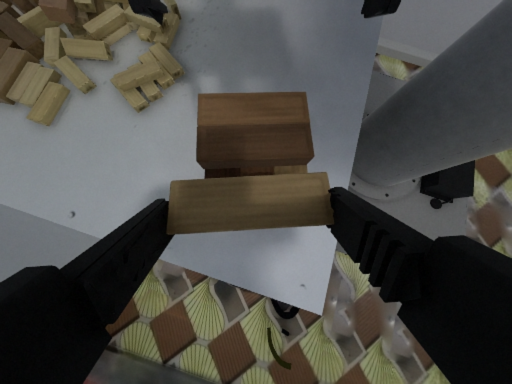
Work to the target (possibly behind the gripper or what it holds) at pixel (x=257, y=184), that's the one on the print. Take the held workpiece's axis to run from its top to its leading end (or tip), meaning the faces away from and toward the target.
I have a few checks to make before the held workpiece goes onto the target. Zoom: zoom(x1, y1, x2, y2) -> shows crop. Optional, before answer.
zoom(130, 130, 320, 320)
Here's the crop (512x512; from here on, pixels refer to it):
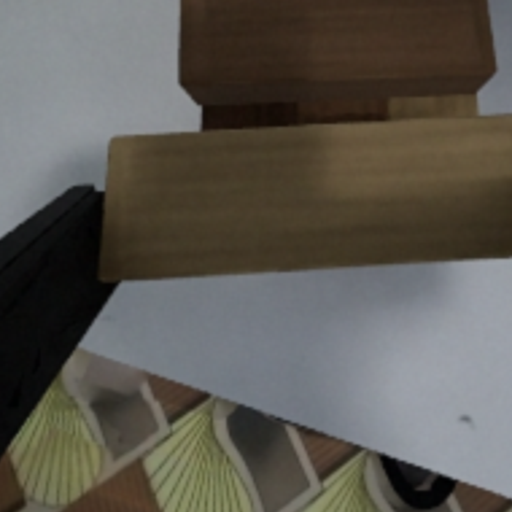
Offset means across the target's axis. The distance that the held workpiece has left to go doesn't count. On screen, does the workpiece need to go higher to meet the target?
Yes
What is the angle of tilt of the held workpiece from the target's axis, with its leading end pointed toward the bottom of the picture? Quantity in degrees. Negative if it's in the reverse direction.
+4
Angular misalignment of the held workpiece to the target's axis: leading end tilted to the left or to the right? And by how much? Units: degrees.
Right, 2 degrees
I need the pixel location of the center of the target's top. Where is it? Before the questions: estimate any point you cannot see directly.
(343, 146)
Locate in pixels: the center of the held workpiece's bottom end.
(327, 206)
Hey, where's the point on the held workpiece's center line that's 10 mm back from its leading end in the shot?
(326, 196)
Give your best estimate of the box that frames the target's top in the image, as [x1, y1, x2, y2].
[293, 97, 394, 197]
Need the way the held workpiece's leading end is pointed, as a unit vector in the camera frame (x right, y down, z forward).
[0.00, 0.26, 0.97]
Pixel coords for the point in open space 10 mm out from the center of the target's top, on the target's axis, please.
(345, 134)
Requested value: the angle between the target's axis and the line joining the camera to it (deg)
14 degrees
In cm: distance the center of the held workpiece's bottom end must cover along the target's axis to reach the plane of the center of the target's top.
Can't tell exactly from nearly end-on: about 1.10 to 2.20 cm. A side view would help.
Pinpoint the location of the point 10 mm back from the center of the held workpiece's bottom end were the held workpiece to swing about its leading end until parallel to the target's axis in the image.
(328, 199)
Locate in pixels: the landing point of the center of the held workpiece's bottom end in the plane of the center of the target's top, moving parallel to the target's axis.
(327, 215)
